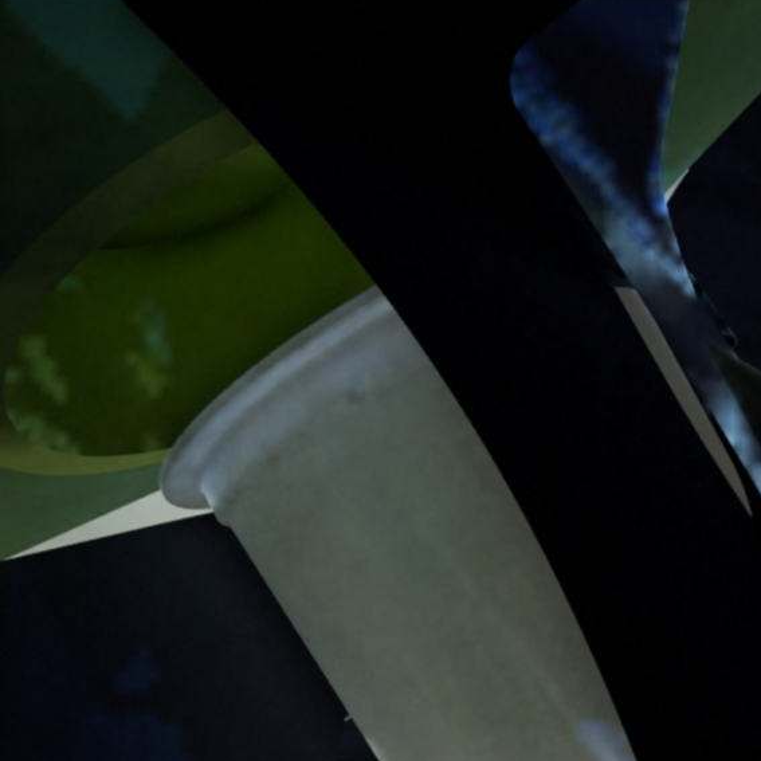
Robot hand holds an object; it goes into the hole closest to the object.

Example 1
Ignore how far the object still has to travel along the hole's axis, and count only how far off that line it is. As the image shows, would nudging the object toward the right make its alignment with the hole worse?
Yes

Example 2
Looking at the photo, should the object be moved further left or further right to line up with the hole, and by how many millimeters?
Further left, 4.9 mm

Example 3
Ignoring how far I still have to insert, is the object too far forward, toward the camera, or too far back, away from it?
It's too far back.
